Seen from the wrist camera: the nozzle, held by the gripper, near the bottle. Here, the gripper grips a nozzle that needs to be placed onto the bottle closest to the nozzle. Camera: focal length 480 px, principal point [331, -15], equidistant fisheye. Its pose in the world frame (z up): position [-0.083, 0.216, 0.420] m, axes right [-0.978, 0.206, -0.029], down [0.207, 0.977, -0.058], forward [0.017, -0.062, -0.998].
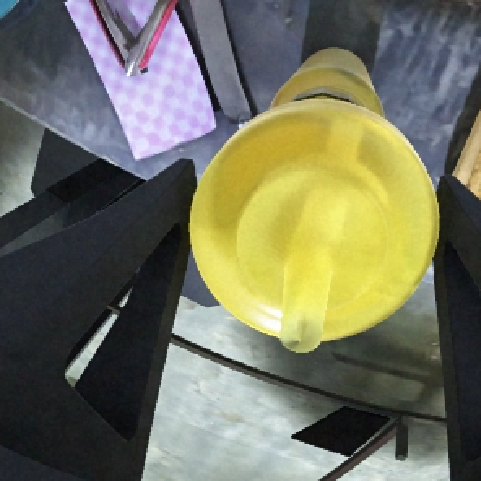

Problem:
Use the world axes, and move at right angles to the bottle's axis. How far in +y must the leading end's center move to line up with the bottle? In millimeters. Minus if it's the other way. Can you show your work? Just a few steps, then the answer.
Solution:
Move right ≈ -3.7 mm, along [-0.98, 0.21, 0.00]
Move down in the image ≈ 14.4 mm, along [0.21, 0.98, 0.00]
y: -3.7 × 0.21 + 14.4 × 0.98 = 13.3 mm
Answer: 13.3
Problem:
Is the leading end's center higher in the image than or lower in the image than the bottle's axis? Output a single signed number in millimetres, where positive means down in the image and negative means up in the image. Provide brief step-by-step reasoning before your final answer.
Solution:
Leading end at [315, 213], bottle at [322, 145]
Gap along the axis ≈ 112.2 mm
Pushed straight on, it lands at [330, 115]
Its miss has a component of 29.5 px up in the image
Scale that way ≈ 2.05 px/mm
Offset = 29.5 / 2.05 = 14.4 mm
Answer: -14.4
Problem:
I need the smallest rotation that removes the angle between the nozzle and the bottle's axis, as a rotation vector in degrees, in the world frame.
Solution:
[-4, 2, 0]
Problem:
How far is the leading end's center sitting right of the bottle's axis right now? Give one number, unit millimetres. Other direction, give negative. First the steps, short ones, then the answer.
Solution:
Leading end at [315, 213], bottle at [322, 145]
Gap along the axis ≈ 112.2 mm
Pushed straight on, it lands at [330, 115]
Its miss has a component of 7.9 px right
Scale that way ≈ 2.15 px/mm
Offset = 7.9 / 2.15 = 3.7 mm
Answer: 3.7
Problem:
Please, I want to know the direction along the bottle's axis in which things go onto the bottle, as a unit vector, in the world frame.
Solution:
[0.00, 0.00, -1.00]
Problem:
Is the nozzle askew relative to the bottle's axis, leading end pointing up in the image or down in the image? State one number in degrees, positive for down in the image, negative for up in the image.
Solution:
4
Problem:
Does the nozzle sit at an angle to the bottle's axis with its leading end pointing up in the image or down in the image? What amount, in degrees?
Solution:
Down, 4°
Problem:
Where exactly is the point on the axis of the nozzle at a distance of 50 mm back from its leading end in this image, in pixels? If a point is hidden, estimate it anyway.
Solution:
[303, 325]
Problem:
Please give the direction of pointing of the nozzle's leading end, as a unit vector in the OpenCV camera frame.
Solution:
[0.00, 0.13, 0.99]
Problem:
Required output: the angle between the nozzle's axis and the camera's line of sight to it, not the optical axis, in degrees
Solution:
20°
